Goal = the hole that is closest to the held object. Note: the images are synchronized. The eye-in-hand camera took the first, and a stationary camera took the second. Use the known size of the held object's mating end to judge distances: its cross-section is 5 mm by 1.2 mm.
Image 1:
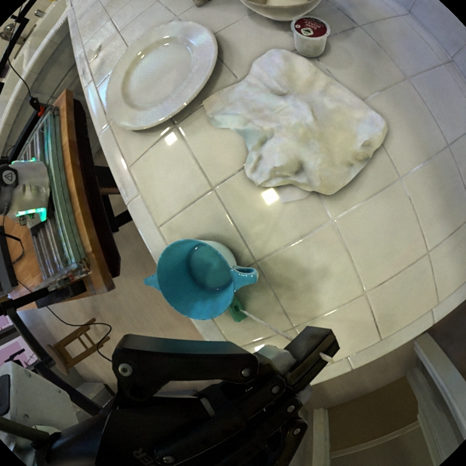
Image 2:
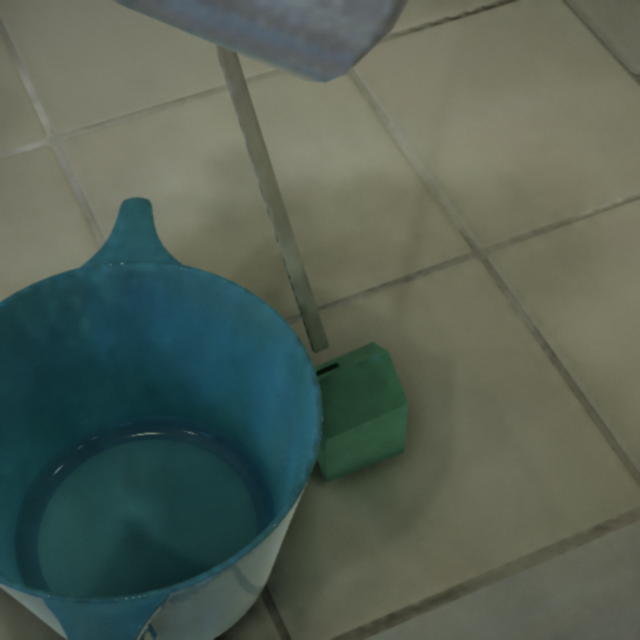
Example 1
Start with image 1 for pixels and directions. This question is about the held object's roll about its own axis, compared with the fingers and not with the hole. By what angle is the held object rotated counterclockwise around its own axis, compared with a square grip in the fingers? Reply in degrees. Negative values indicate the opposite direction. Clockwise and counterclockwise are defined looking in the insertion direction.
2
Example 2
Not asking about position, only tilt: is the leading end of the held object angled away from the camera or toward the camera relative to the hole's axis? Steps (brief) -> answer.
Leading end at (239, 309)
50 mm back along its center line: (252, 316)
If it were straight, that would be at (256, 311)
The difference has a component of 3.5 px toward the camera
At about 0.89 px/mm, that's 3.5 / 0.89 = 3.9 mm
Its back end leans asin(3.9 / 50) = 4° that way, so its leading end points away from the camera
Answer: away
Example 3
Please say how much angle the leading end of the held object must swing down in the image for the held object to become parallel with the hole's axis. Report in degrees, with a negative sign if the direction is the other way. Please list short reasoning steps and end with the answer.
Leading end at (239, 309)
50 mm back along its center line: (252, 316)
If it were straight, that would be at (256, 311)
The difference has a component of 5.8 px down in the image
At about 0.96 px/mm, that's 5.8 / 0.96 = 6.0 mm
Its back end leans asin(6.0 / 50) = 7° that way, so its leading end points up in the image
Answer: 7
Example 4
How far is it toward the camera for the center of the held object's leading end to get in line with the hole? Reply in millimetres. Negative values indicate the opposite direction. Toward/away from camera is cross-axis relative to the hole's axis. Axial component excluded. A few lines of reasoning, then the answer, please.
Image 1: leading end at (239, 309), hole at (236, 308)
Image 2: leading end at (321, 349), hole at (324, 370)
Let g be the gap along the axis, d the offset away from image 1's camera, and s the offset downward in image 1
s ≈ 0.4 mm
In image 1 it looks 3.5 mm out along the axis: 0.34 g + 0.94 d = 3.5
In image 2 it looks 5.6 mm out along the axis: 0.97 g + 0.22 d - 0.13 s = 5.6
Solving: g = 5.4 mm, d = 1.8 mm
Answer: 1.8
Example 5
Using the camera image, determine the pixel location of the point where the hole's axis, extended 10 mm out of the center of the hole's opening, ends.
(239, 308)
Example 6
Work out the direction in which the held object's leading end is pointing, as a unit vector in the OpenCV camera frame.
[-0.23, 0.18, 0.96]
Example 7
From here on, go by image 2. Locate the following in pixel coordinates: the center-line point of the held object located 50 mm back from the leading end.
(269, 181)
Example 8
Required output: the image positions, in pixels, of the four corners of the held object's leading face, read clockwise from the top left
(313, 352), (328, 346), (330, 347), (314, 353)
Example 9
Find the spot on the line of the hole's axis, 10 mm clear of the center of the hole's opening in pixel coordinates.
(312, 337)
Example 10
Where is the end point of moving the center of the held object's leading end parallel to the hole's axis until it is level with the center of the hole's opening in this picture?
(328, 367)
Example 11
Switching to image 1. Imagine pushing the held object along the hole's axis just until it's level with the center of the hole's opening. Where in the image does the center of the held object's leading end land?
(238, 308)
